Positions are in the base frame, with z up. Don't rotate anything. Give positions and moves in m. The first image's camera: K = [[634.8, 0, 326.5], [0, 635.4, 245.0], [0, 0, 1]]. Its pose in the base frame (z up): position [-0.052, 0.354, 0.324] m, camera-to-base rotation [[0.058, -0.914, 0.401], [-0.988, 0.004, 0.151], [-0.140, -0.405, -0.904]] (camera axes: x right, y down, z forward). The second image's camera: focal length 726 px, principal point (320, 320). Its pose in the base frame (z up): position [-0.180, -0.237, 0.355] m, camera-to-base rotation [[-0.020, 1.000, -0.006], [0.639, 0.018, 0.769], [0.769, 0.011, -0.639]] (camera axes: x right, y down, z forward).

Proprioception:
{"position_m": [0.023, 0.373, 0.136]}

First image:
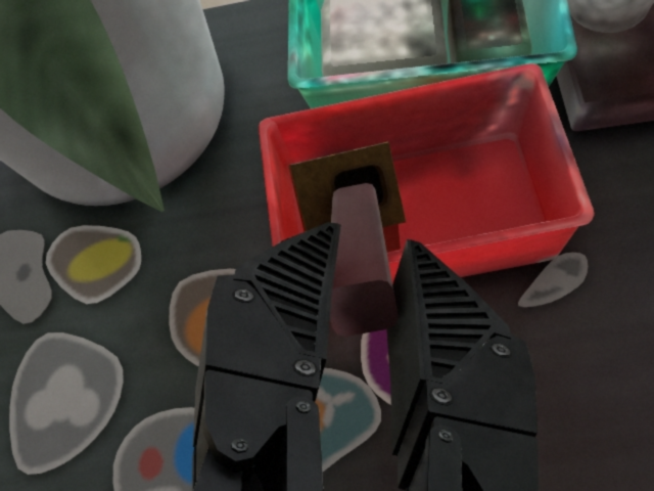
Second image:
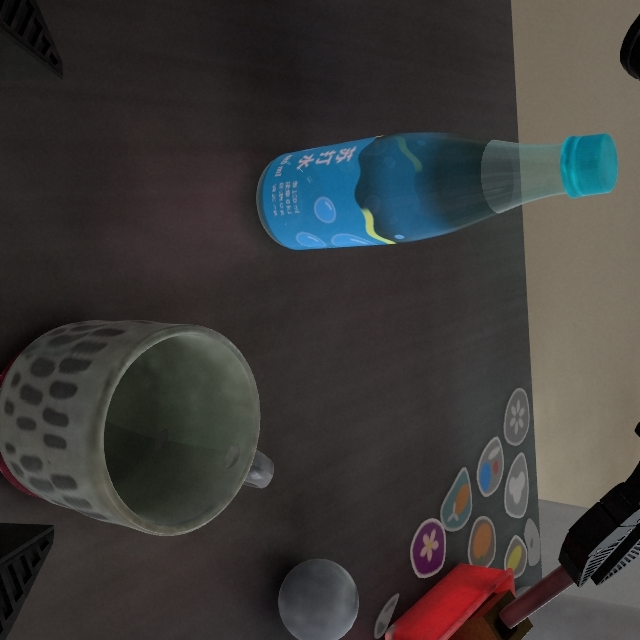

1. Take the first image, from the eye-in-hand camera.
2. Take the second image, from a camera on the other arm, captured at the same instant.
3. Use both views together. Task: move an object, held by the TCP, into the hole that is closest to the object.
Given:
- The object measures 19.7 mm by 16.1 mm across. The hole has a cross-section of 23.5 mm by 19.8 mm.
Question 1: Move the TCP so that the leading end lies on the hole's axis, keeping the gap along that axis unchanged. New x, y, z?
[0.028, 0.370, 0.138]
